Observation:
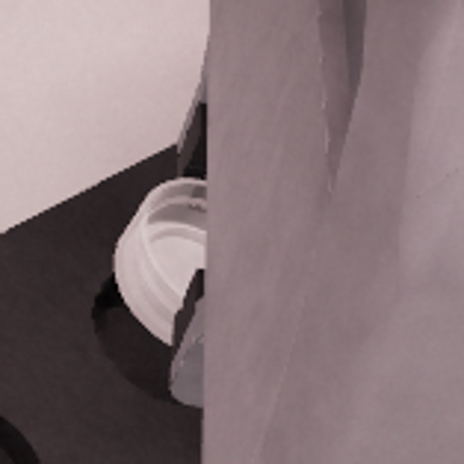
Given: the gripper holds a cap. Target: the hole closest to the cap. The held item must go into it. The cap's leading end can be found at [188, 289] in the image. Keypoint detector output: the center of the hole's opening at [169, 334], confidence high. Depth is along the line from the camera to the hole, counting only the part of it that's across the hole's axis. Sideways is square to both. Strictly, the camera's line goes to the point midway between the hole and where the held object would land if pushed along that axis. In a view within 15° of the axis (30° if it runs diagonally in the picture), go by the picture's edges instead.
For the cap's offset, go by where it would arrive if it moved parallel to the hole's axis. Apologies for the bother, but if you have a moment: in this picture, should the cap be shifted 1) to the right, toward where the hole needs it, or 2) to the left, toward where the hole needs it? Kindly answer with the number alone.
1
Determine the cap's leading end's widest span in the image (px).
169
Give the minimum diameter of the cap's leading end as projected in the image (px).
113
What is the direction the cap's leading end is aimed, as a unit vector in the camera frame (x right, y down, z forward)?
[-0.41, 0.46, 0.79]
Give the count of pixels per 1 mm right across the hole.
5.1
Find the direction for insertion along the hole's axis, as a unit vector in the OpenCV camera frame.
[-0.40, 0.47, 0.79]
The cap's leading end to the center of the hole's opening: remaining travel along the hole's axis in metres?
0.0127 m
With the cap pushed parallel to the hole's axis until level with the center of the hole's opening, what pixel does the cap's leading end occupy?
[156, 328]
